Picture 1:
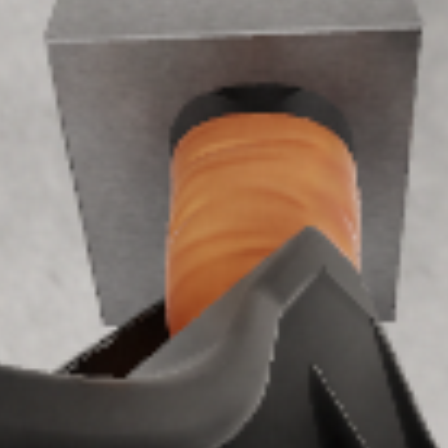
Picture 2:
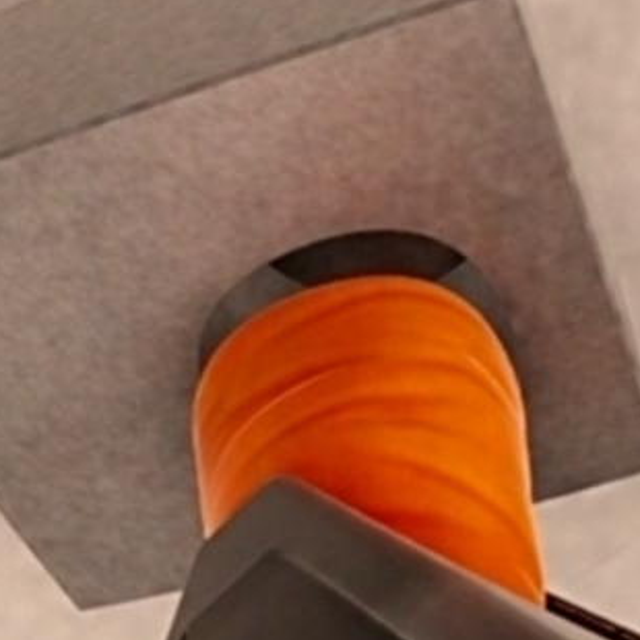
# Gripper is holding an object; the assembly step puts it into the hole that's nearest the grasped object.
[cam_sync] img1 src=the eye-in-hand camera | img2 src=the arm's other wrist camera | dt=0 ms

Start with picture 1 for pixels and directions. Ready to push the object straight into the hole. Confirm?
No. Swing the object's rear end 2° right and 4° to the far side, pivoting on its leading end. Then slide it straight in.
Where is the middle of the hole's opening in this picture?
(258, 155)
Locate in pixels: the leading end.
(261, 179)
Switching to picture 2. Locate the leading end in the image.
(357, 405)
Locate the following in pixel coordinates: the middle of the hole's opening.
(358, 365)
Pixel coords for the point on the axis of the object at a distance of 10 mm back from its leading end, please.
(361, 473)
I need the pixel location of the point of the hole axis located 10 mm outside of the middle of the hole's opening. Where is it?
(357, 433)
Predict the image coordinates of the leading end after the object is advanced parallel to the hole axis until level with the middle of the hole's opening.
(358, 367)
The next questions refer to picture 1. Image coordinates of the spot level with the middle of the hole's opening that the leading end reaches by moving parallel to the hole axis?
(259, 155)
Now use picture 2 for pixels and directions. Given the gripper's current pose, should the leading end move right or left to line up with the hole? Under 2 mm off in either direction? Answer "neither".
neither
